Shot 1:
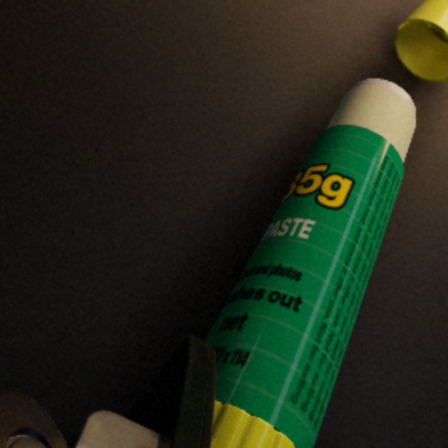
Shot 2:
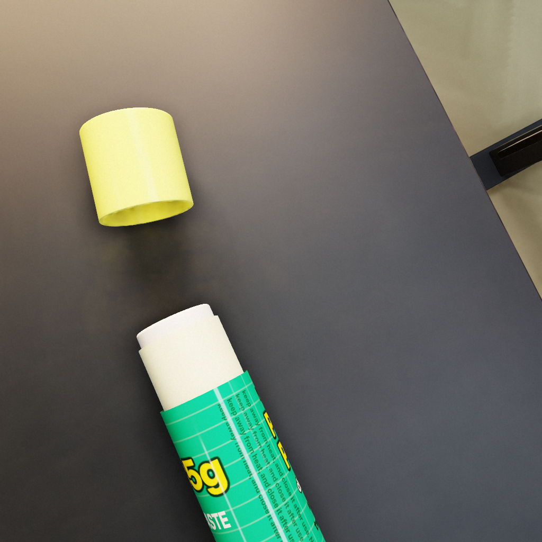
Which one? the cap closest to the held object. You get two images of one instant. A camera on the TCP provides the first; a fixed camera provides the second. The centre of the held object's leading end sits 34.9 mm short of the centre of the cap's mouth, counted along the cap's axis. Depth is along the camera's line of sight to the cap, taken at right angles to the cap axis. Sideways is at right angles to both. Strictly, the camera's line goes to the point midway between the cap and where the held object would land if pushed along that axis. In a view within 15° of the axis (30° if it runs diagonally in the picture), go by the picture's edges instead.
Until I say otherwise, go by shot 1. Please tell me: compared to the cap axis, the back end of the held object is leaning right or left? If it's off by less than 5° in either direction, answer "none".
Right
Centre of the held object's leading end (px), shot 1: (382, 105)
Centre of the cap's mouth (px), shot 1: (425, 51)
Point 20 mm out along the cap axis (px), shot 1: (402, 80)
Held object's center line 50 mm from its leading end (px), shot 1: (325, 235)
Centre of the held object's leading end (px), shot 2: (172, 319)
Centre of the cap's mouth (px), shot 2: (147, 214)
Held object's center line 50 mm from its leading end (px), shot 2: (238, 466)
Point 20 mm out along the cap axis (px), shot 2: (161, 274)
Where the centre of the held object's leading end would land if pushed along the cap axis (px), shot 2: (148, 214)
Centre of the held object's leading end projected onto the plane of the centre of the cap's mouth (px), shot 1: (425, 52)
